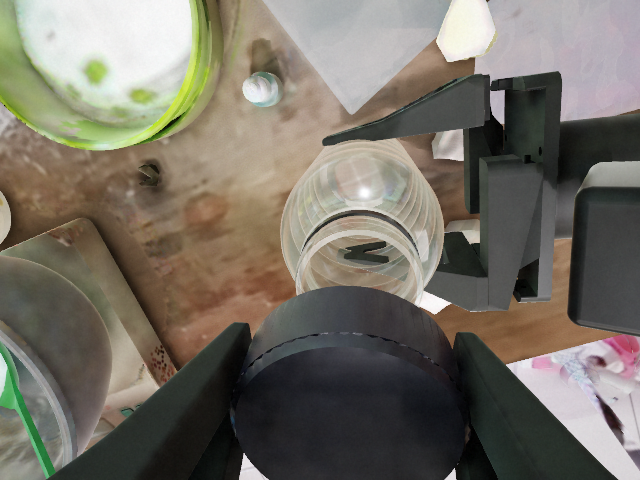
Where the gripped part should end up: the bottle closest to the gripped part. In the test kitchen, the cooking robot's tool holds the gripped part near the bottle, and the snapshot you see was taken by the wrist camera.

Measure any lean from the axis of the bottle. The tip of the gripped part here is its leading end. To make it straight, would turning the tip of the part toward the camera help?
No
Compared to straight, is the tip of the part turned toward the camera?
Yes
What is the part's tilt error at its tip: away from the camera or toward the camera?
The tip is off by 6.2° toward the camera.
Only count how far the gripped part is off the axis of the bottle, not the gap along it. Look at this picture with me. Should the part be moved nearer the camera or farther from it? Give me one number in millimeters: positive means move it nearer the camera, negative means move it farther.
-3.7 mm
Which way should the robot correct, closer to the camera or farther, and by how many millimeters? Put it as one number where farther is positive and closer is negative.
+3.7 mm
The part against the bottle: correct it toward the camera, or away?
away
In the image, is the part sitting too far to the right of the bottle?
No
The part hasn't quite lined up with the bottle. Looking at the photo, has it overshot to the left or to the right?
It has overshot to the left.
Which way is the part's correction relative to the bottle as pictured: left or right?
Right
